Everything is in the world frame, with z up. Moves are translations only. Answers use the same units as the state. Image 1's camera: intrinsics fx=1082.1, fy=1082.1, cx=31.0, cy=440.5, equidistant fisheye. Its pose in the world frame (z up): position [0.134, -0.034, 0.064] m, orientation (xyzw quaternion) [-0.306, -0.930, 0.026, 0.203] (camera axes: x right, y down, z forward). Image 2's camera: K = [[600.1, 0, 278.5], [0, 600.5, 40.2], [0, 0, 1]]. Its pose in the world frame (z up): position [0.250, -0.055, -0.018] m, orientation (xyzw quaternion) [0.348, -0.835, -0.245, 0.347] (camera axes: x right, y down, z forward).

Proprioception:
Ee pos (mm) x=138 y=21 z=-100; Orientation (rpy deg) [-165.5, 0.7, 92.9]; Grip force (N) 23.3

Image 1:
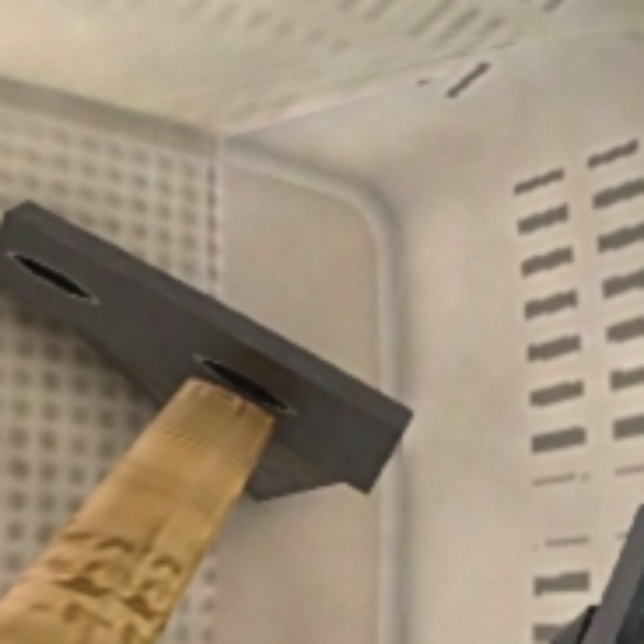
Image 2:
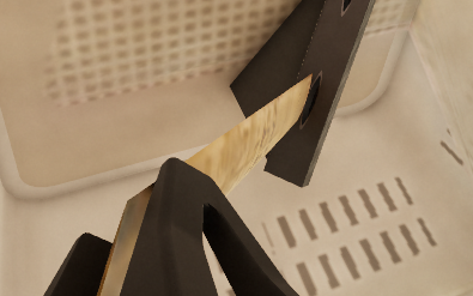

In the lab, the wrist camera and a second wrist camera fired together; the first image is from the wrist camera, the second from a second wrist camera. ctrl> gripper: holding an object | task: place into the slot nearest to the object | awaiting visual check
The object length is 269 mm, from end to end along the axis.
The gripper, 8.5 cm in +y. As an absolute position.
x=138 y=106 z=-100
